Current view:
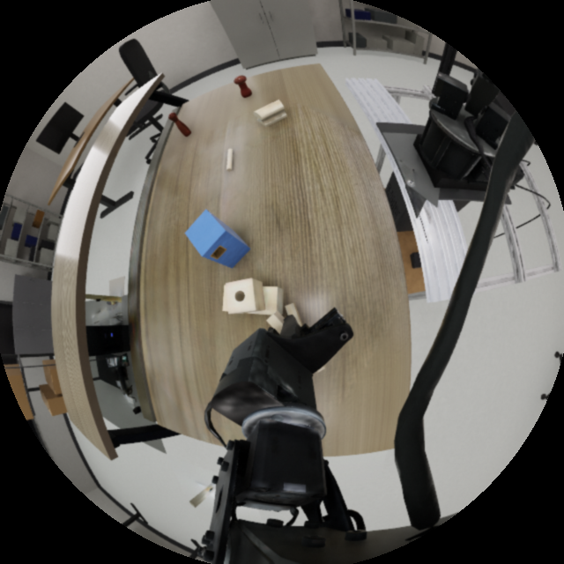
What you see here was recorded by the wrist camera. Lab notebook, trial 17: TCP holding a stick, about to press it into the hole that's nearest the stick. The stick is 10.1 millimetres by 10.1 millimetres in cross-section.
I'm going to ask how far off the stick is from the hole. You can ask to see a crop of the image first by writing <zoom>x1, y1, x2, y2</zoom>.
<zoom>160, 220, 310, 370</zoom>
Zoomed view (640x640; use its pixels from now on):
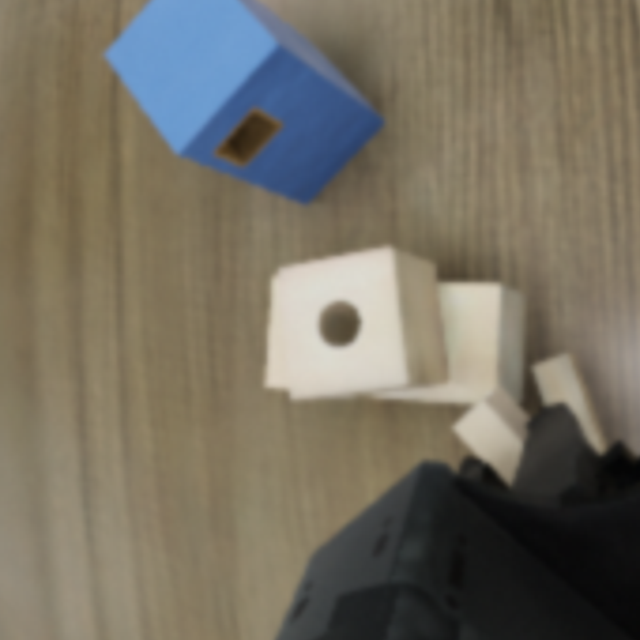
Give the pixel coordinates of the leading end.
[475, 405]
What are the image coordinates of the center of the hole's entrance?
[249, 138]
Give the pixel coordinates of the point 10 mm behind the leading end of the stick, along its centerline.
[507, 440]
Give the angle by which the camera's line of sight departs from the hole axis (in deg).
58°
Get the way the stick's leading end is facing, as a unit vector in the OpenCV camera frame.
[-0.67, -0.74, 0.04]
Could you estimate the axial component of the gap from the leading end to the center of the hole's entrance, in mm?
88.6 mm
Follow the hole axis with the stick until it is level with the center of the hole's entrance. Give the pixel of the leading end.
[238, 127]
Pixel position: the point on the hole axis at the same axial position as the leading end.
[480, 408]
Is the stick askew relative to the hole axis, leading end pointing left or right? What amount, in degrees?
left, 1°
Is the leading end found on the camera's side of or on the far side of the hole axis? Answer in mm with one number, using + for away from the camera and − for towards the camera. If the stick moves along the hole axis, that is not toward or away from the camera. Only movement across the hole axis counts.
-7.1
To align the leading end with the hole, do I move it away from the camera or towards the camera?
away
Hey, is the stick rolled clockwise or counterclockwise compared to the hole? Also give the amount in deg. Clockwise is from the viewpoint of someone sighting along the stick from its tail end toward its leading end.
Unclear from this view: probably between 8° clockwise and 28° counterclockwise. I'd look again from closer, or from another side.
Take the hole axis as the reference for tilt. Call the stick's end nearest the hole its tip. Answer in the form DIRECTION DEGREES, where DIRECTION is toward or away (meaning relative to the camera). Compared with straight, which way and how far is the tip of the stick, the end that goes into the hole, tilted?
toward 12
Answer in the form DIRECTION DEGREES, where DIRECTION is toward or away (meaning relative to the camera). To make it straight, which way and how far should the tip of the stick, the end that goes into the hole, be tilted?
away 12
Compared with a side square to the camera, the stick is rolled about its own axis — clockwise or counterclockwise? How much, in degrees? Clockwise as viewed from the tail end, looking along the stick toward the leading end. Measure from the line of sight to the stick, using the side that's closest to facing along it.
Unclear from this view: probably between 18° counterclockwise and 55° counterclockwise. I'd look again from closer, or from another side.
